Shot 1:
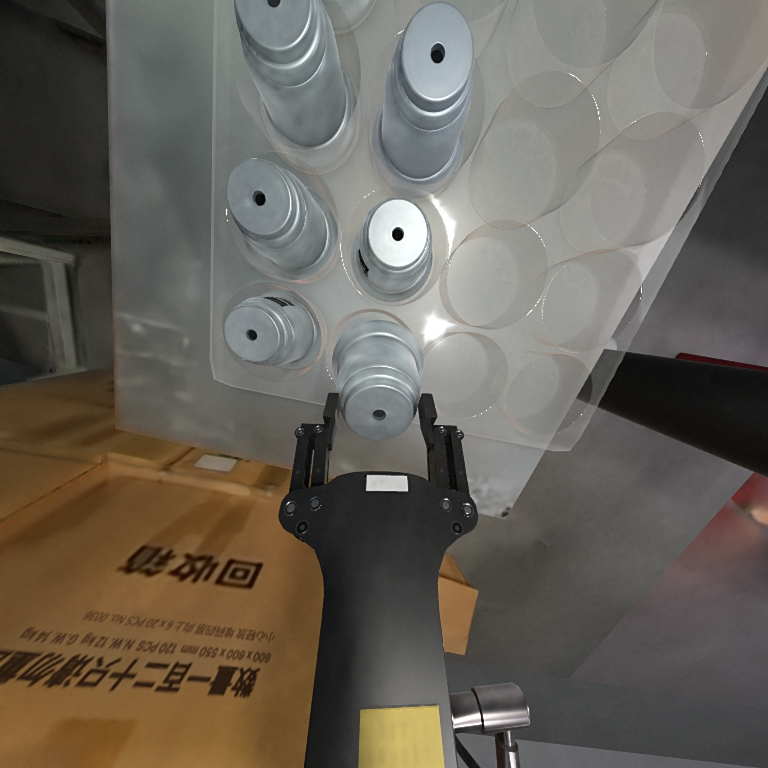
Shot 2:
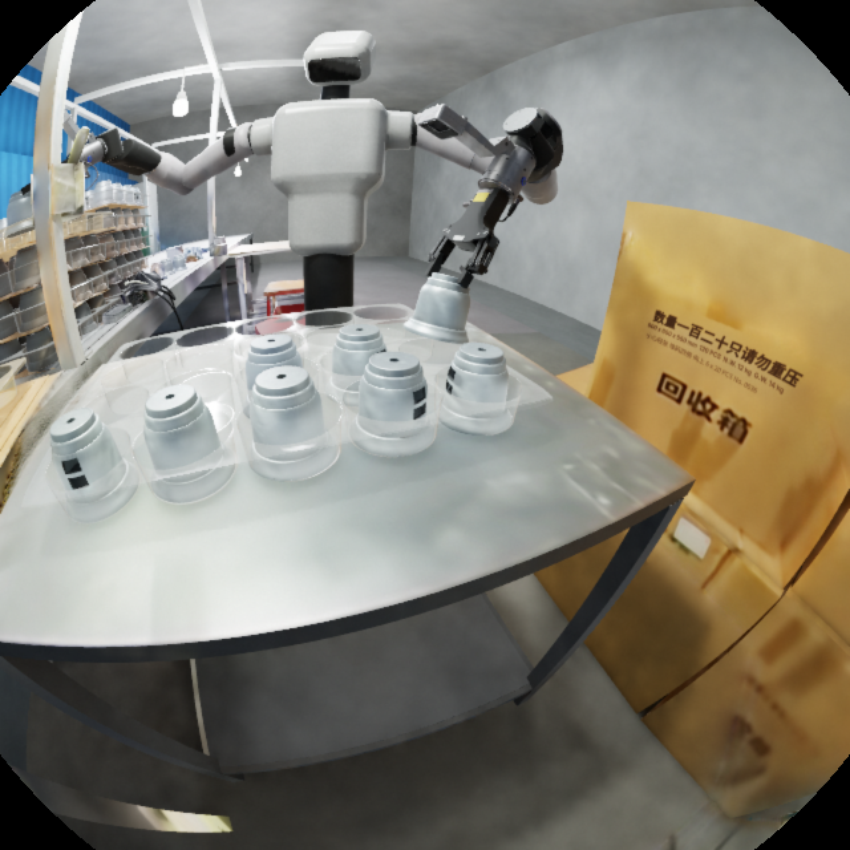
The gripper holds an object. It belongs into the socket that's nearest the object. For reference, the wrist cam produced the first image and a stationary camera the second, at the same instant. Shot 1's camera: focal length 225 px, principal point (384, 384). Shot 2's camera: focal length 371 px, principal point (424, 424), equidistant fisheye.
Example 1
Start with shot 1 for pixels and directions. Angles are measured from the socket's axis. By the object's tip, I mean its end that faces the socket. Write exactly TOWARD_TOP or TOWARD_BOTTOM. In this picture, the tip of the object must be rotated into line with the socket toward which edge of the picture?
TOWARD_BOTTOM
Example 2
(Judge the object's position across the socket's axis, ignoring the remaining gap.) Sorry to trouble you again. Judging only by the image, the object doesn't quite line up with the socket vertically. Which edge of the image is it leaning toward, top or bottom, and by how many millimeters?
Bottom, 4.7 mm
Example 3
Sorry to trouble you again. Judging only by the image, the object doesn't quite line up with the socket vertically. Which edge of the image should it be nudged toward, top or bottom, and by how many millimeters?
Top, 4.7 mm
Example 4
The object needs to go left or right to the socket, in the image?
Left
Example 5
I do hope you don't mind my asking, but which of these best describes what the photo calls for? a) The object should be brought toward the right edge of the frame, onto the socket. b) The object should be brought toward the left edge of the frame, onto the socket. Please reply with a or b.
b
